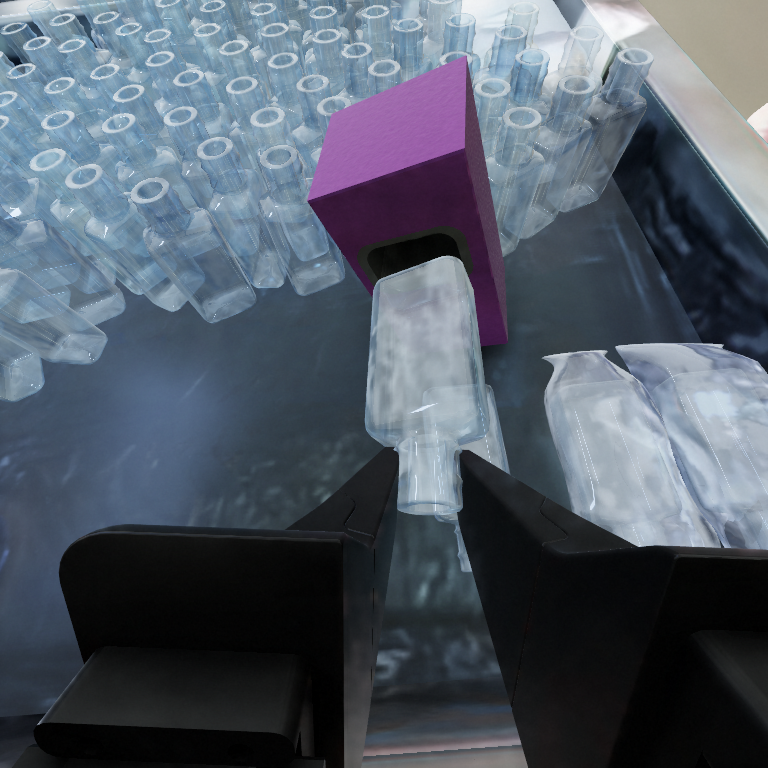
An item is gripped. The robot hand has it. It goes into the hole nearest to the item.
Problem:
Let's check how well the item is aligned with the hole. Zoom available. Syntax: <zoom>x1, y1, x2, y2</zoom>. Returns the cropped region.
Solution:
<zoom>300, 140, 730, 570</zoom>
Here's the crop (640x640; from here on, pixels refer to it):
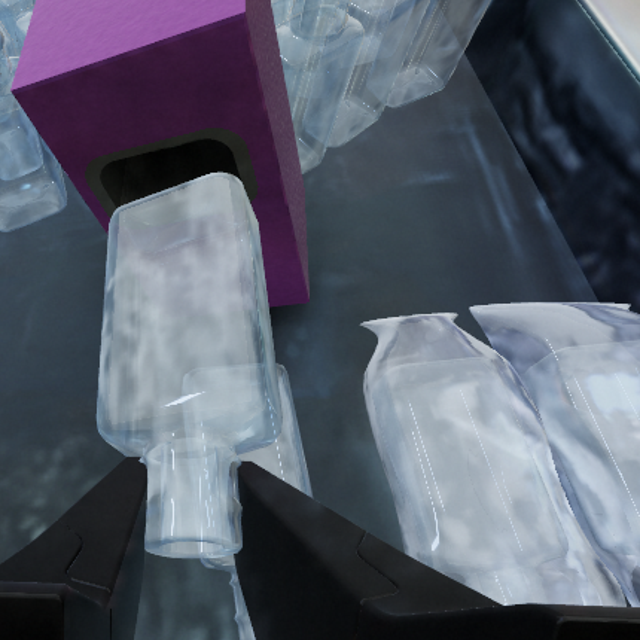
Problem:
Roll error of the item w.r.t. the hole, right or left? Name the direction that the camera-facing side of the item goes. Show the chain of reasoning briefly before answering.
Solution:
Across its leading end, its midline runs from (122, 237) to (248, 195)
Matched to the hole, that would run from (120, 234) to (249, 198)
So it's rolled about 4° left
=> Left
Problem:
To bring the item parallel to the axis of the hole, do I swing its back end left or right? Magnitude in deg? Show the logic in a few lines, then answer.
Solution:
Leading end at (182, 217)
50 mm back along its center line: (187, 392)
If it were straight, that would be at (168, 401)
The difference has a component of 17.9 px right
At about 4.78 px/mm, that's 17.9 / 4.78 = 3.7 mm
Its back end leans asin(3.7 / 50) = 4° that way, so its leading end points left
=> Left, 4°
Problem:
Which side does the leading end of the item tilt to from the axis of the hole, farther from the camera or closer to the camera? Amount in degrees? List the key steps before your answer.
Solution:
Leading end at (182, 217)
50 mm back along its center line: (187, 392)
If it were straight, that would be at (168, 401)
The difference has a component of 8.3 px closer to the camera
At about 1.79 px/mm, that's 8.3 / 1.79 = 4.6 mm
Its back end leans asin(4.6 / 50) = 5° that way, so its leading end points farther from the camera
=> Farther, 5°
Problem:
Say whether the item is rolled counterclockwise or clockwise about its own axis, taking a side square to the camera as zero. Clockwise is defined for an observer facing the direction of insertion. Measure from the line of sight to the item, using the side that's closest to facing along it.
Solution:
Counterclockwise
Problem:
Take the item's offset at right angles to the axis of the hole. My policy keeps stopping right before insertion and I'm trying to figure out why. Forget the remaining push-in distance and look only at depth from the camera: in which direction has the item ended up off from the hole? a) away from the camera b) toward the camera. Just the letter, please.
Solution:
b
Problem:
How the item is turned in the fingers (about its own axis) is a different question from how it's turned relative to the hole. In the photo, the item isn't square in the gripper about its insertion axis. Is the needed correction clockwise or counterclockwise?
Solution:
Clockwise
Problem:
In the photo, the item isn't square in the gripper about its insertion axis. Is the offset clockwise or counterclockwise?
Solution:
Counterclockwise
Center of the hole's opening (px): (171, 184)
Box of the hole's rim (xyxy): [100, 139, 242, 221]
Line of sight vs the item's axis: 44°
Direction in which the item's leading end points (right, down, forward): [0.03, -0.86, 0.51]
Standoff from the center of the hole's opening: 13.5 mm
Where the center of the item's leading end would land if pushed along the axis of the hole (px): (185, 177)
